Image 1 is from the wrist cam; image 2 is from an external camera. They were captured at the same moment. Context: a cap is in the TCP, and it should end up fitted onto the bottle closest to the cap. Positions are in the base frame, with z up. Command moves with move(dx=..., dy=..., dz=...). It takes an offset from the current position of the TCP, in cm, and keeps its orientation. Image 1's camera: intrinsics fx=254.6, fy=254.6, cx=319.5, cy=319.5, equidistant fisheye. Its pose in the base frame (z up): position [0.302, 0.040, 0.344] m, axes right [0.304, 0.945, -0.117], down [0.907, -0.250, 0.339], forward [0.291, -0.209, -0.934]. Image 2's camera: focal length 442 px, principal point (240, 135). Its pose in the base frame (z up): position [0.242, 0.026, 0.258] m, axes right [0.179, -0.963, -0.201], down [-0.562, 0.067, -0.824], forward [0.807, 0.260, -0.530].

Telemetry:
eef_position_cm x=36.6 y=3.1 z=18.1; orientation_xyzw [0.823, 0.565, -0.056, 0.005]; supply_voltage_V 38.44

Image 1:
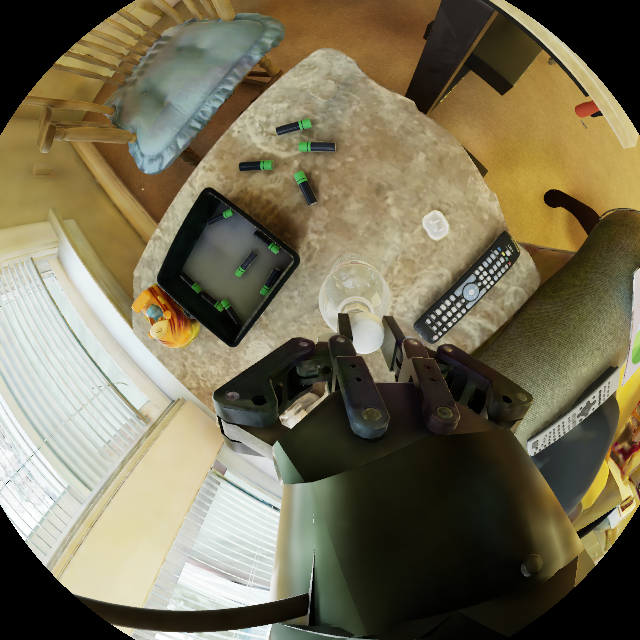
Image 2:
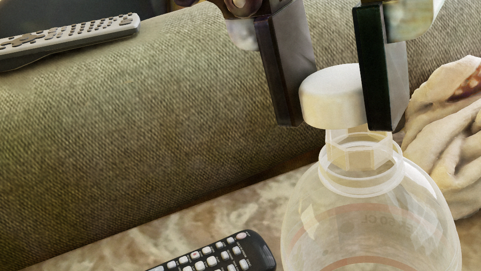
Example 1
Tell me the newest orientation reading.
[0.823, 0.565, -0.056, 0.005]
